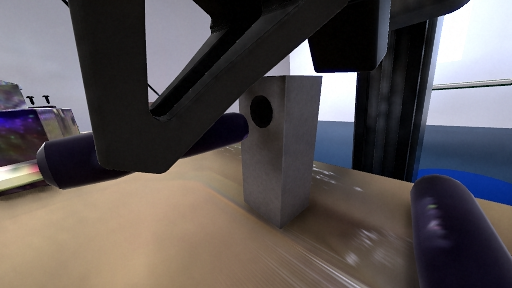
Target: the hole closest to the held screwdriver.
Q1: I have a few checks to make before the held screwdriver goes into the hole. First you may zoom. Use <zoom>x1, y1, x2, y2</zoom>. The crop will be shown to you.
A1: <zoom>190, 80, 290, 180</zoom>
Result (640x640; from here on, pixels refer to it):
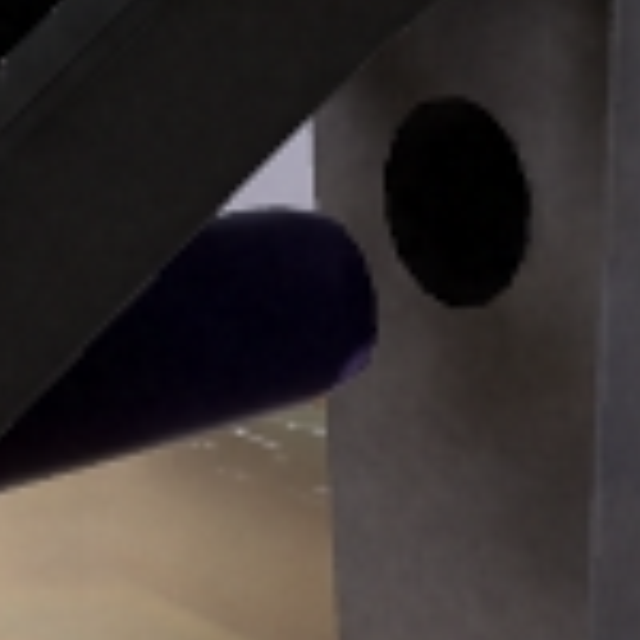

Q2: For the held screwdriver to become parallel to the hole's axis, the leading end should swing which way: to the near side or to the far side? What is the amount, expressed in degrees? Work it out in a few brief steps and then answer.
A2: Leading end at [335, 295]
10 mm back along its center line: [207, 325]
If it were straight, that would be at [207, 323]
The difference has a component of 0.7 px to the far side
At about 8.04 px/mm, that's 0.7 / 8.04 = 0.1 mm
Its rear end leans asin(0.1 / 10) = 1° that way, so its leading end points to the near side
Final answer: far side, 1°
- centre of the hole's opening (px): [452, 204]
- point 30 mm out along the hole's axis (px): [61, 273]
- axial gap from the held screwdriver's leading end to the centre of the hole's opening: 11.4 mm
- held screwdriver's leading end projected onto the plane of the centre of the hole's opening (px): [457, 267]
